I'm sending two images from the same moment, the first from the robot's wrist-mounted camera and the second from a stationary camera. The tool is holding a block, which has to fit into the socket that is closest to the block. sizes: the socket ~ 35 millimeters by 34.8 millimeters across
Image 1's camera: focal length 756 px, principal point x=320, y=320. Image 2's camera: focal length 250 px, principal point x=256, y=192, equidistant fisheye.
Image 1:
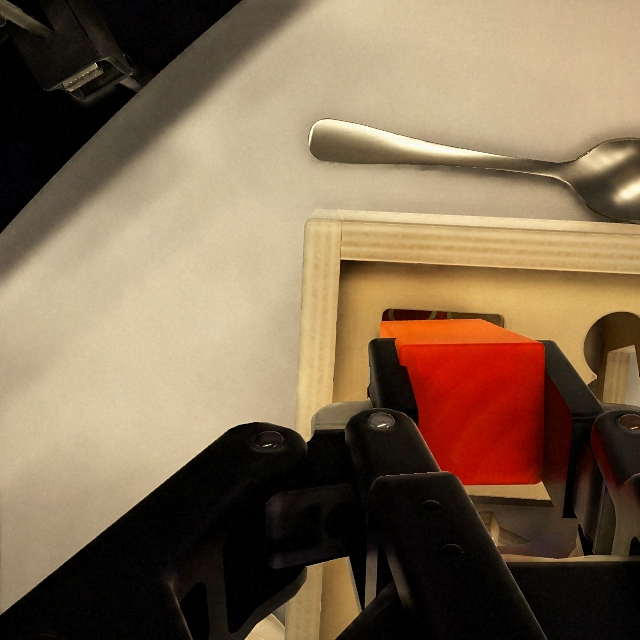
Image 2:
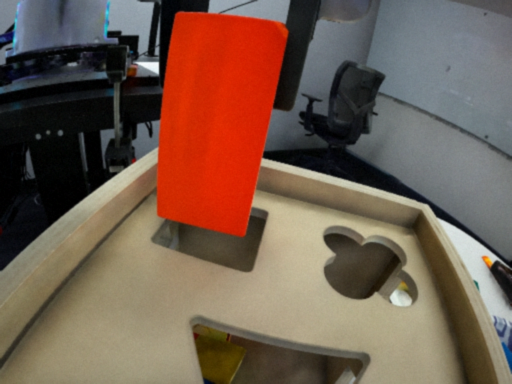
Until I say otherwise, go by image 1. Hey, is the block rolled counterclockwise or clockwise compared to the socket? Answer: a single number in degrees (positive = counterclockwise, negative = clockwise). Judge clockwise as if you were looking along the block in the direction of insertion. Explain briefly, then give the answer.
Across its leading end, its midline runs from x=380, y=372 to x=483, y=369
Matched to the socket, that would run from x=380, y=368 to x=483, y=374
So it's rolled about 5° counterclockwise
Answer: +5
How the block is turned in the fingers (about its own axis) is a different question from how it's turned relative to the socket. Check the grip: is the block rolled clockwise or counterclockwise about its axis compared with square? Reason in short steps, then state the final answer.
Across its leading end, its midline runs from x=380, y=372 to x=483, y=369
Square in the fingers, that would run from x=380, y=371 to x=483, y=371
So it's rolled about 2° counterclockwise
Answer: Counterclockwise
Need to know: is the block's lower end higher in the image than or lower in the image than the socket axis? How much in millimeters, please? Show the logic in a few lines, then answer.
Leading end at x=432, y=371, socket at x=439, y=371
Gap along the axis ≈ 6.5 mm
Pushed straight in, it lands at x=429, y=366
Its miss has a component of 5.4 px up in the image
Scale that way ≈ 3.4 px/mm
Offset = 5.4 / 3.4 = 1.6 mm
Answer: 1.6 mm higher
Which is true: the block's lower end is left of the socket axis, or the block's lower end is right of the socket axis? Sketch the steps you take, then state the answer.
Leading end at x=432, y=371, socket at x=439, y=371
Gap along the axis ≈ 6.5 mm
Pushed straight in, it lands at x=429, y=366
Its miss has a component of 10.2 px left
Scale that way ≈ 3.49 px/mm
Offset = 10.2 / 3.49 = 2.9 mm
Answer: Left
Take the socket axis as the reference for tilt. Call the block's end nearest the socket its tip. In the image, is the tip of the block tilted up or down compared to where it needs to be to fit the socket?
down
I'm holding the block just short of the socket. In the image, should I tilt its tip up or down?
Up
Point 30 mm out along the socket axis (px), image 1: x=456, y=399
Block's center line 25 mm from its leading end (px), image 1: x=445, y=386
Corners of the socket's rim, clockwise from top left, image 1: x=382, y=308, x=505, y=314, x=494, y=433, x=374, y=426
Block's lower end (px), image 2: x=210, y=206
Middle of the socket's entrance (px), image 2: x=215, y=225
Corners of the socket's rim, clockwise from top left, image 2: x=190, y=190, x=269, y=211, x=251, y=273, x=148, y=240
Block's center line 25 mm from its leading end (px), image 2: x=219, y=137
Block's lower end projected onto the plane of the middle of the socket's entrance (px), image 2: x=208, y=220
